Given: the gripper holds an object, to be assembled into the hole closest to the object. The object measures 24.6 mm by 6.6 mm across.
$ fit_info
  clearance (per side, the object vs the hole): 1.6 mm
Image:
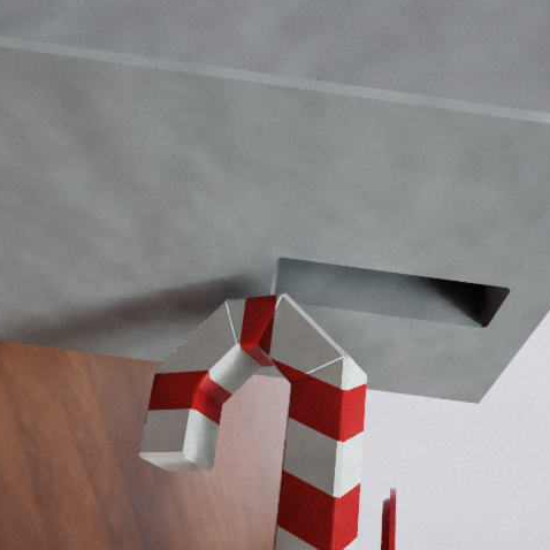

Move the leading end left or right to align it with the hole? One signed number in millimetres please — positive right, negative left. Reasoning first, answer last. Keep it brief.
Leading end at [266, 306], hole at [386, 294]
Gap along the axis ≈ 3.1 mm
Pushed straight in, it lands at [268, 285]
Its miss has a component of 117.7 px left
Scale that way ≈ 8.22 px/mm
Offset = 117.7 / 8.22 = 14.3 mm
Final answer: 14.3

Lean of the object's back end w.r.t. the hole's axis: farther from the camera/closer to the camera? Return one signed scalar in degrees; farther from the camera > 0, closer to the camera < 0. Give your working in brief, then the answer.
Leading end at [266, 306]
20 mm back along its center line: [244, 472]
If it were straight, that would be at [245, 467]
The difference has a component of 6.3 px farther from the camera
At about 3.2 px/mm, that's 6.3 / 3.2 = 2.0 mm
Its back end leans asin(2.0 / 20) = 6° that way, so its leading end points closer to the camera
Final answer: 6

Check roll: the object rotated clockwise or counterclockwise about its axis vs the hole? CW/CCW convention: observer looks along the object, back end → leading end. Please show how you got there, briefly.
Across its leading end, its midline runs from [226, 310] to [306, 302]
Matched to the hole, that would run from [221, 300] to [310, 312]
So it's rolled about 29° counterclockwise
Final answer: counterclockwise

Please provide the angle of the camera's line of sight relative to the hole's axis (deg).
58°

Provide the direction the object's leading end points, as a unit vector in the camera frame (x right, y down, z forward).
[0.11, -0.88, 0.46]

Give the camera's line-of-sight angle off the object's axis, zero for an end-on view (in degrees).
65°
